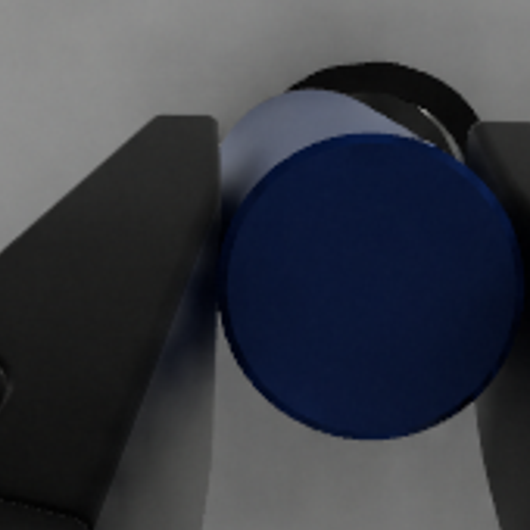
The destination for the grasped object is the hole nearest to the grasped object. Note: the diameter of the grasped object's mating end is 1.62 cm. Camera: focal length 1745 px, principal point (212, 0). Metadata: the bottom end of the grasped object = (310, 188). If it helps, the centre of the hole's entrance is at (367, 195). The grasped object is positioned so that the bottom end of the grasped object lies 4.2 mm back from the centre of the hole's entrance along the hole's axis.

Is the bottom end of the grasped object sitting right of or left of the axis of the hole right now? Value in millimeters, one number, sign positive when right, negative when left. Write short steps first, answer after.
Leading end at (310, 188), hole at (367, 195)
Gap along the axis ≈ 4.2 mm
Pushed straight in, it lands at (309, 185)
Its miss has a component of 58.5 px left
Scale that way ≈ 12.05 px/mm
Offset = 58.5 / 12.05 = 4.9 mm
So: -4.9

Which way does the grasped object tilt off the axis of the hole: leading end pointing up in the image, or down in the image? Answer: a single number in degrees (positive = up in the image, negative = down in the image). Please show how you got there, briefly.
Leading end at (310, 188)
30 mm back along its center line: (340, 235)
If it were straight, that would be at (324, 221)
The difference has a component of 13.8 px down in the image
At about 15.8 px/mm, that's 13.8 / 15.8 = 0.9 mm
Its rear end leans asin(0.9 / 30) = 2° that way, so its leading end points up in the image
So: +2

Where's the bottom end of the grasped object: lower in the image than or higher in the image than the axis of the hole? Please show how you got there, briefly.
Leading end at (310, 188), hole at (367, 195)
Gap along the axis ≈ 4.2 mm
Pushed straight in, it lands at (309, 185)
Its miss has a component of 9.7 px up in the image
Scale that way ≈ 12.07 px/mm
Offset = 9.7 / 12.07 = 0.8 mm
So: higher

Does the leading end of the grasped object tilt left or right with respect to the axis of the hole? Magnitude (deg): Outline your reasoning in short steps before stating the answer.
Leading end at (310, 188)
30 mm back along its center line: (340, 235)
If it were straight, that would be at (324, 221)
The difference has a component of 15.7 px right
At about 15.75 px/mm, that's 15.7 / 15.75 = 1.0 mm
Its rear end leans asin(1.0 / 30) = 2° that way, so its leading end points left
So: 2° left

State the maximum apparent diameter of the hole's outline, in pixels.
208

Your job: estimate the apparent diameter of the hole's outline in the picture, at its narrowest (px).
203

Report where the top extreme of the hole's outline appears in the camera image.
(367, 91)

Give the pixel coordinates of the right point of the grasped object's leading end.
(410, 188)

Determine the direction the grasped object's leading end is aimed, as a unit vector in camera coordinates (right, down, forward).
[-0.01, 0.01, 1.00]
